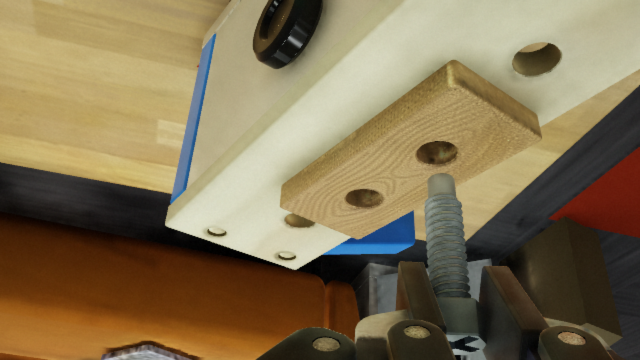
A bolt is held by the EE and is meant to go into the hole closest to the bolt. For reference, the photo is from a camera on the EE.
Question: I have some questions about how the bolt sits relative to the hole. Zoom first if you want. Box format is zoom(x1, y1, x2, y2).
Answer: zoom(340, 90, 540, 290)
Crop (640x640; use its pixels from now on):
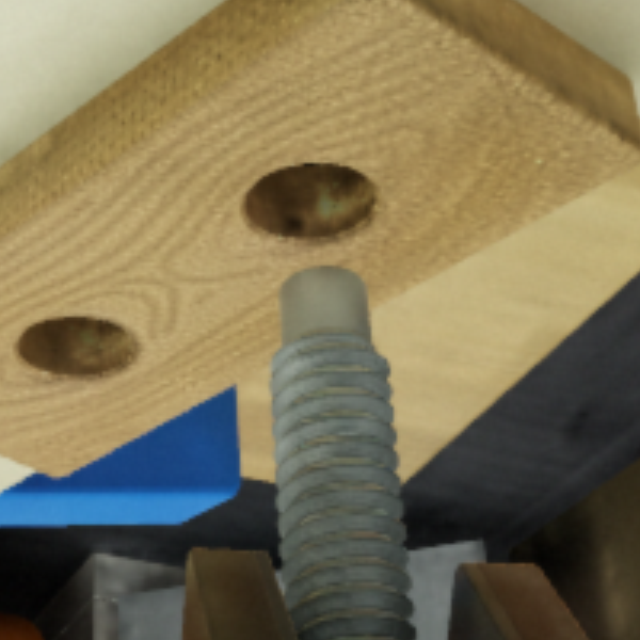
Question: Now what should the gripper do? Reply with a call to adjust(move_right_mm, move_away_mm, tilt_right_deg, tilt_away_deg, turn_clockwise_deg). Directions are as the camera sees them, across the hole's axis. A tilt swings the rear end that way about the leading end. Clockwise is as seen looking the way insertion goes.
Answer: adjust(-0.4, 1.8, 0, 0, 0)
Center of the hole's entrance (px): [310, 205]
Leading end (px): [322, 287]
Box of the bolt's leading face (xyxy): [278, 262, 366, 310]
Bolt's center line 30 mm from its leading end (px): [344, 569]
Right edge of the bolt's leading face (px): [366, 283]
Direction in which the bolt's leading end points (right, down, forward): [0.04, -0.83, 0.55]
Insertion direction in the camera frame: [0.04, -0.83, 0.55]
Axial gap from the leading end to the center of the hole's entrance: 11 mm
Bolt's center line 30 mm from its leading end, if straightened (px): [346, 569]
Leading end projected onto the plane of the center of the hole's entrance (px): [314, 194]
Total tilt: 0°
